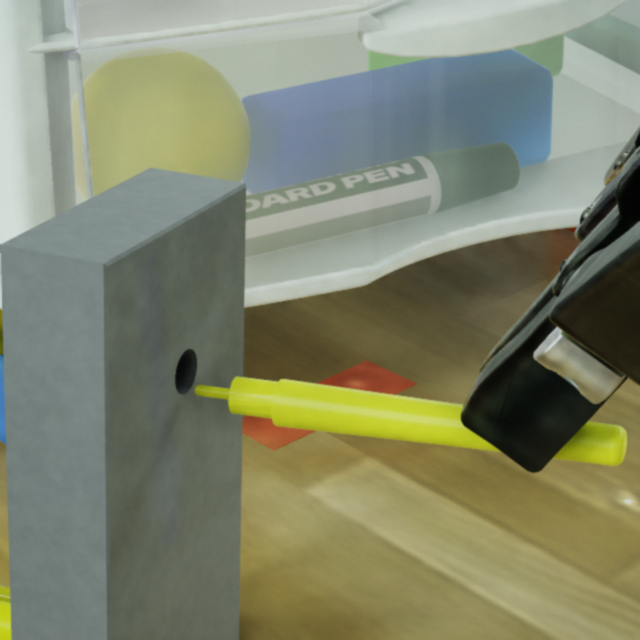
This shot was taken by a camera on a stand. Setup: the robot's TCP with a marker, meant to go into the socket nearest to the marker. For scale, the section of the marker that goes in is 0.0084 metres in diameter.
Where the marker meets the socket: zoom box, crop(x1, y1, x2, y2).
crop(170, 280, 380, 490)
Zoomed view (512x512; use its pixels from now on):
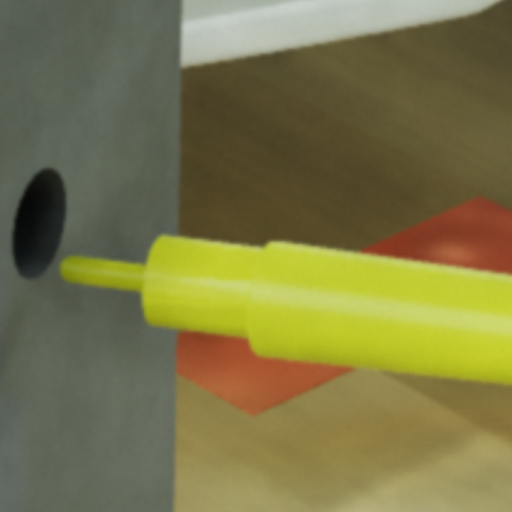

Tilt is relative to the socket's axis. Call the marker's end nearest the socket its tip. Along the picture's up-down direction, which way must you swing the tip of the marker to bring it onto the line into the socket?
Upward

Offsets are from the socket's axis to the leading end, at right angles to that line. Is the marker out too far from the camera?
Yes

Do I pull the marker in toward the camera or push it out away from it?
Pull it in toward the camera, 2.1 mm.

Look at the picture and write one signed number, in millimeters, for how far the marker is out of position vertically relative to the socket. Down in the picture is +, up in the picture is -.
+3.6 mm

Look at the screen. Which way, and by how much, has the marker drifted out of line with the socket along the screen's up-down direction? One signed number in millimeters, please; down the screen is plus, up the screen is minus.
+3.6 mm

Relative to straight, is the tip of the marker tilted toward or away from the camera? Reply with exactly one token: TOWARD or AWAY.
TOWARD
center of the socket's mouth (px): (39, 224)
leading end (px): (60, 267)
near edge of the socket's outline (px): (14, 218)
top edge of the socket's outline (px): (51, 167)
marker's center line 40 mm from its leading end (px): (470, 320)
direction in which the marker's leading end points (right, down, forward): [-0.96, -0.11, 0.27]
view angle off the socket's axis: 64.2 deg
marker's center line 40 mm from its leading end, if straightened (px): (451, 348)
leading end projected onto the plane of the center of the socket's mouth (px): (41, 263)
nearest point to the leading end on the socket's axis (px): (58, 227)
